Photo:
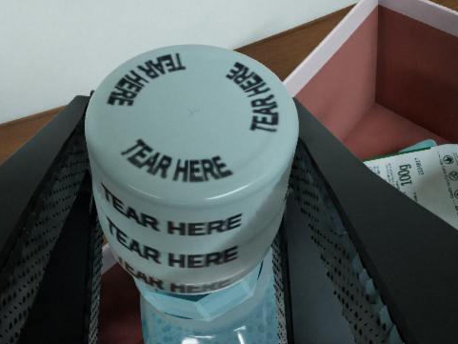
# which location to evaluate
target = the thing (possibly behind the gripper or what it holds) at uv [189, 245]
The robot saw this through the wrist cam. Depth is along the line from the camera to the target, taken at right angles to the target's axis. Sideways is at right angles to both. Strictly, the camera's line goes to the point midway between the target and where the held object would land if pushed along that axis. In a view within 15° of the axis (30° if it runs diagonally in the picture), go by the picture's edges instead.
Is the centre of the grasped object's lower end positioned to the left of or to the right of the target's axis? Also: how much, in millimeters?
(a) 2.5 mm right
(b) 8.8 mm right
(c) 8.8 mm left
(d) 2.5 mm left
a

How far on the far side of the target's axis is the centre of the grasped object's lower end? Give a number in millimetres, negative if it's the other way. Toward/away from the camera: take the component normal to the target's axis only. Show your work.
Lower end at (190,220), target at (189,245)
Gap along the axis ≈ 4.0 mm
Pushed straight on, it lands at (194,228)
Its miss has a component of 12.1 px further from the camera
Scale that way ≈ 4.56 px/mm
Offset = 12.1 / 4.56 = 2.7 mm
So: 2.7

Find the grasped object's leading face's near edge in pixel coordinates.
(231,288)

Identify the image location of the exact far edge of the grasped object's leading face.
(155,161)

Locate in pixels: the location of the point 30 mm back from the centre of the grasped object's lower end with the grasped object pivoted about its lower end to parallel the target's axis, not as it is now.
(144,138)
